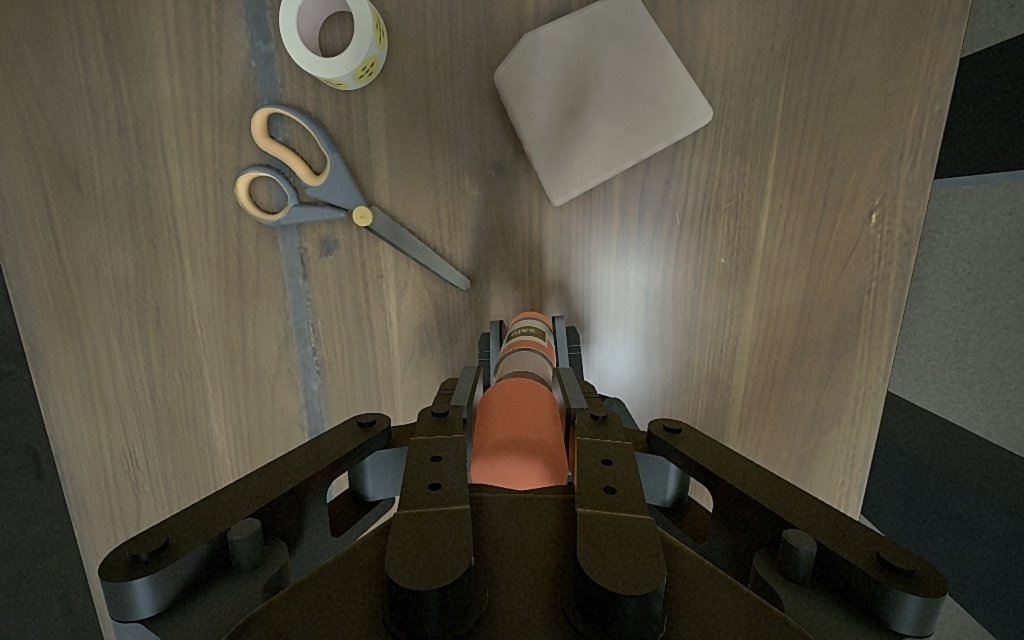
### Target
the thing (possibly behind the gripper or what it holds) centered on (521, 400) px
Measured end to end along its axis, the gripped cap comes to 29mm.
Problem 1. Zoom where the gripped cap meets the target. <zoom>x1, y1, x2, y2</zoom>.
<zoom>440, 300, 640, 500</zoom>
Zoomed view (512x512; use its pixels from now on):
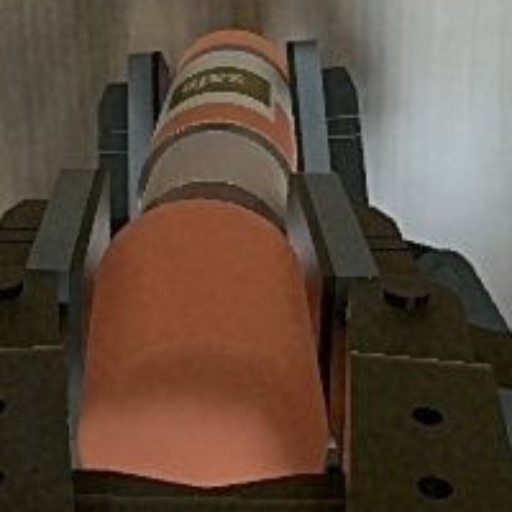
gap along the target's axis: 17.2 mm
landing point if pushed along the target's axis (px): [207, 237]
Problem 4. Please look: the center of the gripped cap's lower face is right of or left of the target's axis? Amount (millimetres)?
left, 0.7 mm
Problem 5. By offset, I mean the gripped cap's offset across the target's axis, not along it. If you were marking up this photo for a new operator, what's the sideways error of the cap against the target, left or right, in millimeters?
Left, 0.7 mm
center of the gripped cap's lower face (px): [199, 290]
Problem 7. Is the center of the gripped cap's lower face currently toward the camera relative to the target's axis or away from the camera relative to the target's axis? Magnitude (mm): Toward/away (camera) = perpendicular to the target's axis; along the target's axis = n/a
toward, 3.0 mm
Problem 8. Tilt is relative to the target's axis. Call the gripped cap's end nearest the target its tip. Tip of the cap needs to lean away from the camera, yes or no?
Yes
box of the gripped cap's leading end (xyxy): [95, 198, 303, 375]
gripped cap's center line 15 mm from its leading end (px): [201, 364]
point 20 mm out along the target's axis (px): [200, 322]
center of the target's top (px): [209, 257]
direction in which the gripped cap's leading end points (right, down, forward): [0.00, -0.37, 0.93]
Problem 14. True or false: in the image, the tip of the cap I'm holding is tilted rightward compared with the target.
False
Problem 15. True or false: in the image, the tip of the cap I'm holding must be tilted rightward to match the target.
True
